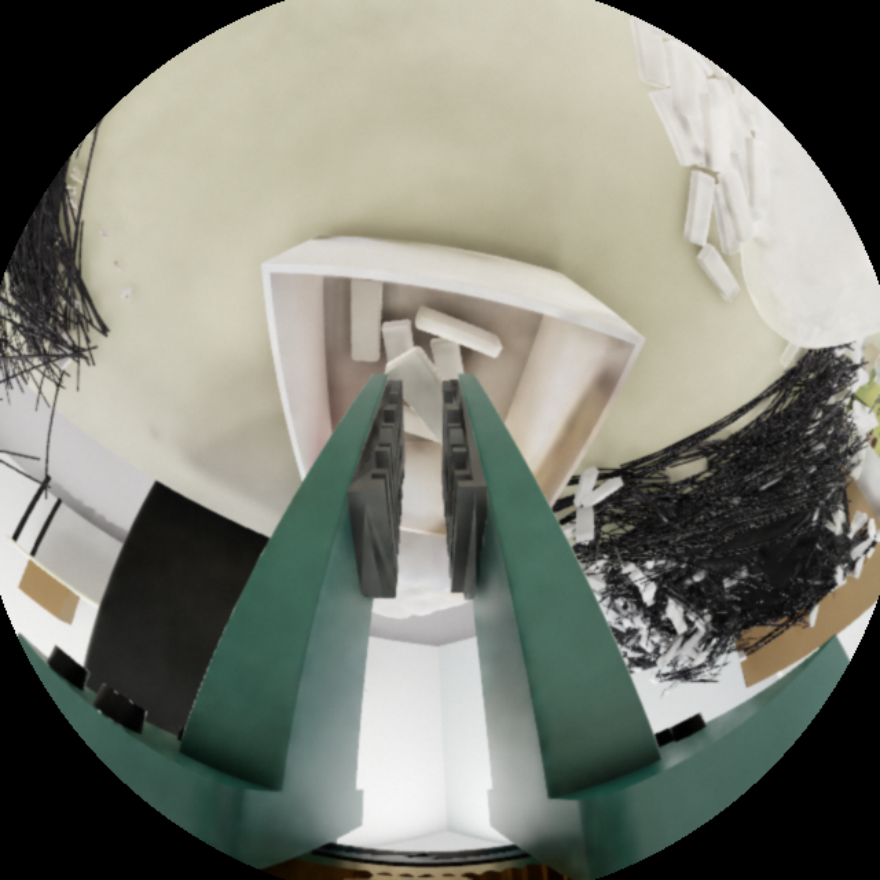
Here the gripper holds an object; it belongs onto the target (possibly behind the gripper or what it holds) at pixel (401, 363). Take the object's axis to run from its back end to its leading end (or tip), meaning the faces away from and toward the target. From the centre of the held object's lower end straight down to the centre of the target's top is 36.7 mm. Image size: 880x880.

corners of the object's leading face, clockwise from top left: (384, 363), (418, 343), (478, 428), (447, 443)
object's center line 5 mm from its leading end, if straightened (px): (435, 409)
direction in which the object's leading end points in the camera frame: [-0.04, -0.65, 0.76]
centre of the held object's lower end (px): (434, 398)
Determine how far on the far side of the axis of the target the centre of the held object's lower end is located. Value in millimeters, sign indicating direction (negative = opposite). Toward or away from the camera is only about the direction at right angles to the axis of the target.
-10.2
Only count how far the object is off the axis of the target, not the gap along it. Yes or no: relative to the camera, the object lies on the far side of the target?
No
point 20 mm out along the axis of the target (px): (398, 393)
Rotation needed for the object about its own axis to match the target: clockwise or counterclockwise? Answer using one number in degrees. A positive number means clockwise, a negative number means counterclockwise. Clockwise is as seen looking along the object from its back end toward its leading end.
26
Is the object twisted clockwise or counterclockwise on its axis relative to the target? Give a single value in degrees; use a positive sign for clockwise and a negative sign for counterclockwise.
-26
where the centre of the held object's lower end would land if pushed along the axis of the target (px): (431, 341)
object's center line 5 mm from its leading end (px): (435, 408)
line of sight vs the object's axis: 33°
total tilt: 2°
